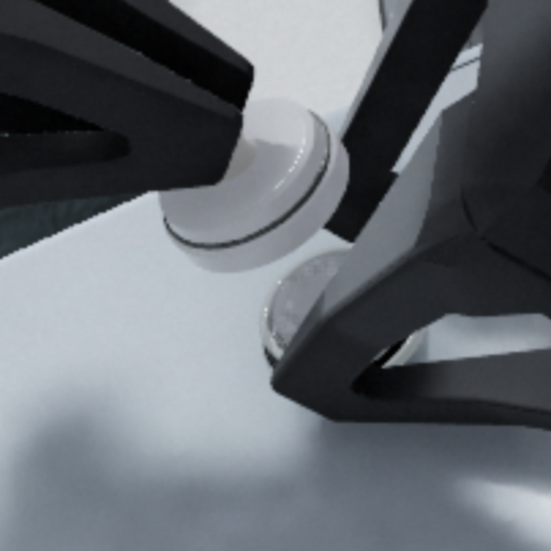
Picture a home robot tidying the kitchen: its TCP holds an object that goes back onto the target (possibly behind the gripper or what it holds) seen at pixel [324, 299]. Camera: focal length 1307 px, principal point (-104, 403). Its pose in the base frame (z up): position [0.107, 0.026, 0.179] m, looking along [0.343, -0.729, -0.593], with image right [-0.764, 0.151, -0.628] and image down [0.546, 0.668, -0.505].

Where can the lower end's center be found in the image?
(260, 200)

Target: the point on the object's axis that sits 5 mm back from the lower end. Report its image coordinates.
(246, 180)

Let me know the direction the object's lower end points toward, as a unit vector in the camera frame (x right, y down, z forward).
[0.61, 0.53, 0.59]

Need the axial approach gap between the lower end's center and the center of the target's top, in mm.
25.9

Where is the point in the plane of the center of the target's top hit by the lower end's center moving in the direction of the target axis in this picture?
(330, 290)

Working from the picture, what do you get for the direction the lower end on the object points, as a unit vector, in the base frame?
[0.02, 0.02, -1.00]

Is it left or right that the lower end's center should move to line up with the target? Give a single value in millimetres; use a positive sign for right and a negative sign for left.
-1.7

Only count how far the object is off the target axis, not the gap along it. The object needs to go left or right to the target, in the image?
Left

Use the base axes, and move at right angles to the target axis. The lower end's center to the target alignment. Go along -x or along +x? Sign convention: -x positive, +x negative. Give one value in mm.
-1.6

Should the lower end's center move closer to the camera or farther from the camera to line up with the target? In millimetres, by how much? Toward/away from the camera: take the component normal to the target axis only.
1.0 mm closer

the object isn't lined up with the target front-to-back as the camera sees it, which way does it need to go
forward, toward the camera

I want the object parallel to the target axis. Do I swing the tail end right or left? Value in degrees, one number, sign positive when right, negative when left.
-1

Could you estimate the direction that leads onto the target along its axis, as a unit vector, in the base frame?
[0.00, 0.00, -1.00]
